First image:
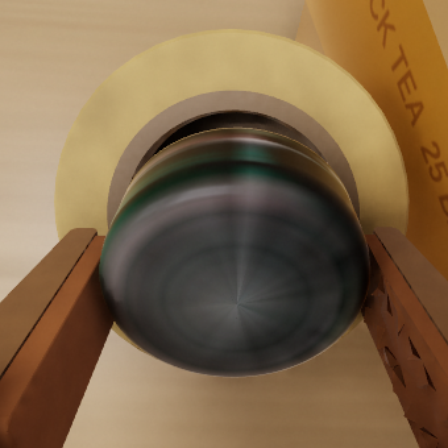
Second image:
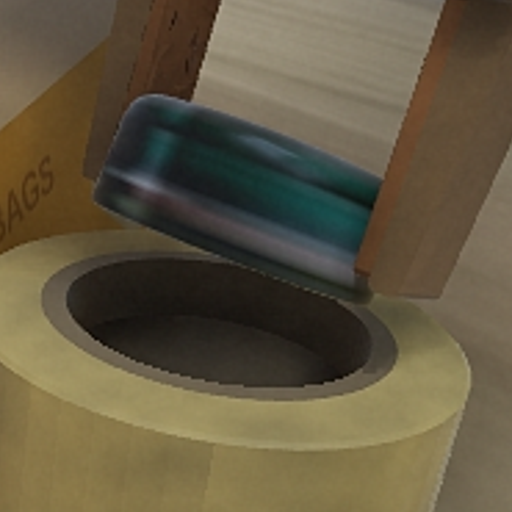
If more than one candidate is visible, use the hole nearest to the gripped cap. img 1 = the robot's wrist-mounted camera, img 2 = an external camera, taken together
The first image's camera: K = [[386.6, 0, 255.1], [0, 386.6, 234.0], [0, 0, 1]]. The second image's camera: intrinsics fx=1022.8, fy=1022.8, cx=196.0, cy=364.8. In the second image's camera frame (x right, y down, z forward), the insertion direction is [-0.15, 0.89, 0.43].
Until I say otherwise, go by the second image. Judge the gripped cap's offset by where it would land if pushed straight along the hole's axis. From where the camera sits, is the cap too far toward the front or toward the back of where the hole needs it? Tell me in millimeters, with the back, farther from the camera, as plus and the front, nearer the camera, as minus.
+0.8 mm
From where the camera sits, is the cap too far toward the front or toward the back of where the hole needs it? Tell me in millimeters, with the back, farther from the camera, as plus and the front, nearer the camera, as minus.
+0.8 mm
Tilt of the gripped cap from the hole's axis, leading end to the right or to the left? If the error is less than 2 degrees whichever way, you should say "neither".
Left
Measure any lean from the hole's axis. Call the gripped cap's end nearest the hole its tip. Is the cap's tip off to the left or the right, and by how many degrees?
The left, 11.0°
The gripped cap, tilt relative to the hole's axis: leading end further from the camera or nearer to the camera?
Nearer
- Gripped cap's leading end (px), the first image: (238, 238)
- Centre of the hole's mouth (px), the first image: (235, 223)
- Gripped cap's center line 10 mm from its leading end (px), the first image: (238, 274)
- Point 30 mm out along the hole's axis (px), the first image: (233, 279)
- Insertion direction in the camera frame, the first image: [-0.04, -0.26, 0.96]
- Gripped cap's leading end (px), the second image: (229, 254)
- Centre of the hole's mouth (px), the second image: (220, 314)
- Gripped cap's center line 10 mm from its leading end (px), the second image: (256, 186)
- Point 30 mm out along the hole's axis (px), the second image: (258, 104)
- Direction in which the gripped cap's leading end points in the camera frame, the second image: [-0.36, 0.92, 0.15]
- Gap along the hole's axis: 8.9 mm
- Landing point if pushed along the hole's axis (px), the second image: (219, 312)
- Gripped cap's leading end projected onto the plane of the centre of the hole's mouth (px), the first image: (238, 226)
